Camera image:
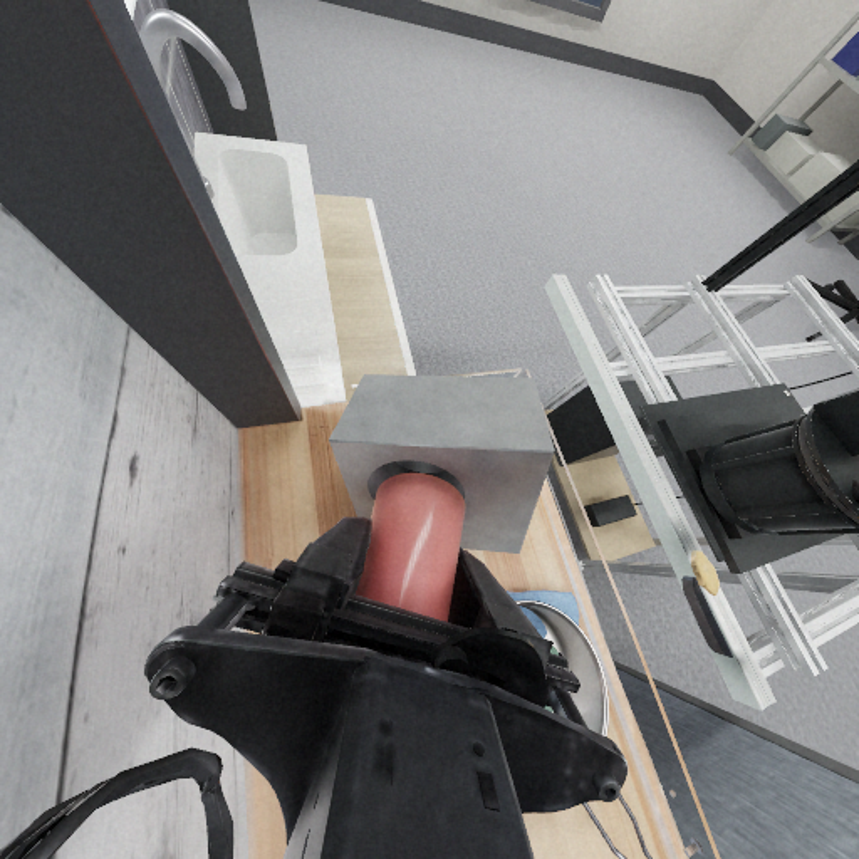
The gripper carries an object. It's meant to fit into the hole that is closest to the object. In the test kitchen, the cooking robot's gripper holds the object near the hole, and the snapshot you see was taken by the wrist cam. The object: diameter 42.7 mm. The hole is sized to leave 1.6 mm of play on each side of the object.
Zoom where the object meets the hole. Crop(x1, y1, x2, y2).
crop(270, 430, 530, 690)
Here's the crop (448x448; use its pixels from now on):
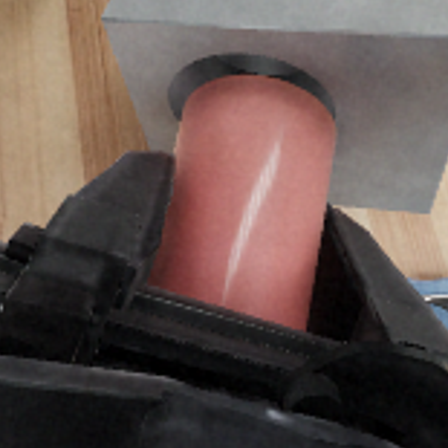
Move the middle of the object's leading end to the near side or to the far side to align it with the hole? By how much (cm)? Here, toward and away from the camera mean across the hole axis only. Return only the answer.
0.46 cm to the near side
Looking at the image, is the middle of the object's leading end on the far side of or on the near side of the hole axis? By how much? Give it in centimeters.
0.46 cm to the far side
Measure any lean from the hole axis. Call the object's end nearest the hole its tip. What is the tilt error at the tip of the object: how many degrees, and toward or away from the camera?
4° away from the camera
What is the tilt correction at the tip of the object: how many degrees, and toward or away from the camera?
4° toward the camera
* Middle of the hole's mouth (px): [251, 110]
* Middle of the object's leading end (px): [258, 128]
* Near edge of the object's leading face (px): [268, 75]
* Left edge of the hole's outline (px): [168, 96]
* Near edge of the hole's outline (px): [259, 55]
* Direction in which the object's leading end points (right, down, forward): [0.13, -0.61, 0.78]
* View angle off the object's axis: 53°
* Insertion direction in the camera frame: [0.11, -0.66, 0.74]
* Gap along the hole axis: 0.21 cm
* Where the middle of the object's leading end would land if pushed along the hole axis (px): [259, 122]
